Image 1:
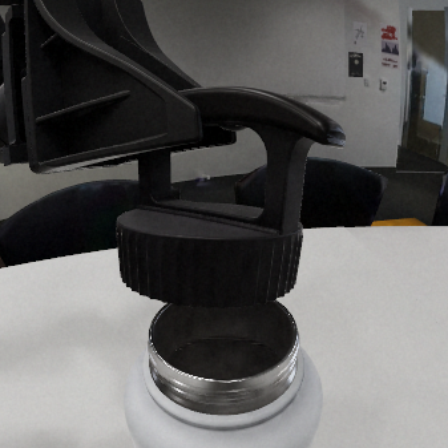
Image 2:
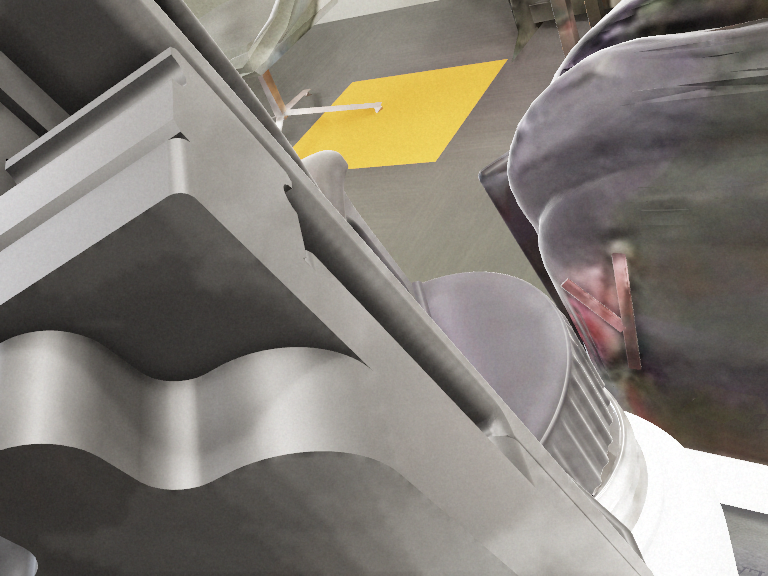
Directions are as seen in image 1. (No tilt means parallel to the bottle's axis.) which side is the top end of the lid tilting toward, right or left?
right
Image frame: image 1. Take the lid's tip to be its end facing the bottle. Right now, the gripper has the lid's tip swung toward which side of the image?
Left
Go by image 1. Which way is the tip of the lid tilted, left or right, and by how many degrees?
Left, 4 degrees
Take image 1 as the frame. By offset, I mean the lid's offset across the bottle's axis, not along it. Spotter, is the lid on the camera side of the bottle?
No
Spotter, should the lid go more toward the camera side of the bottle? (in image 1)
Yes
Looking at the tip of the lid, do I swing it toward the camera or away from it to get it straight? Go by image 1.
Away
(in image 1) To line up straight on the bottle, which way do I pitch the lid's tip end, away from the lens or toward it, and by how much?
Away from the lens, 11°
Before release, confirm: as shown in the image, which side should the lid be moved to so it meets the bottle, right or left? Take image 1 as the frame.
Right
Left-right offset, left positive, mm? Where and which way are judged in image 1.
5 mm
